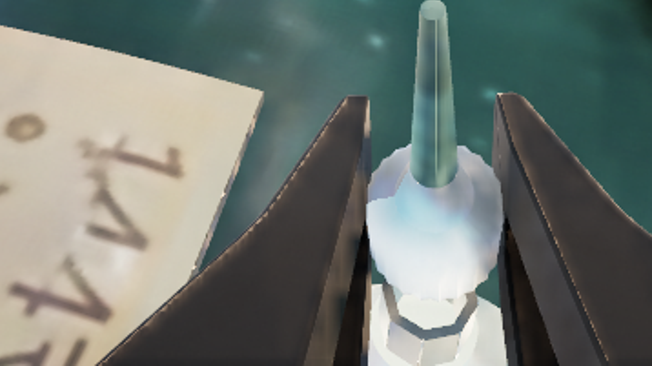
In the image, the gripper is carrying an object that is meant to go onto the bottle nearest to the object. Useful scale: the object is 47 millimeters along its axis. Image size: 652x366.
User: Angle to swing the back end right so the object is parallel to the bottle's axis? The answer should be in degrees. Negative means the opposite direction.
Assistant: 4
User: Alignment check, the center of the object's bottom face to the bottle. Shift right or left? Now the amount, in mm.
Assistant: right, 0.7 mm
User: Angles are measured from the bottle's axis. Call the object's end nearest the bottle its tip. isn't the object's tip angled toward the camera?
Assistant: no
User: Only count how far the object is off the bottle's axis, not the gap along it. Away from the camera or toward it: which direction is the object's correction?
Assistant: Toward the camera.
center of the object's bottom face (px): [434, 236]
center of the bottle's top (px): [429, 294]
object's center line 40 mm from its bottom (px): [432, 53]
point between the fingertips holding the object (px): [431, 132]
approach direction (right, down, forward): [-0.05, 0.73, 0.68]
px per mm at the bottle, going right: 7.9
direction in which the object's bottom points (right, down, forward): [0.05, 0.62, 0.78]
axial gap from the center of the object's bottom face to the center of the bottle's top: 9.6 mm
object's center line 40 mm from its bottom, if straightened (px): [475, 4]
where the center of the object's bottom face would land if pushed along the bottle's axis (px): [427, 276]
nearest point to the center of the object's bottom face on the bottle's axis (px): [436, 254]
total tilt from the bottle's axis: 10 degrees
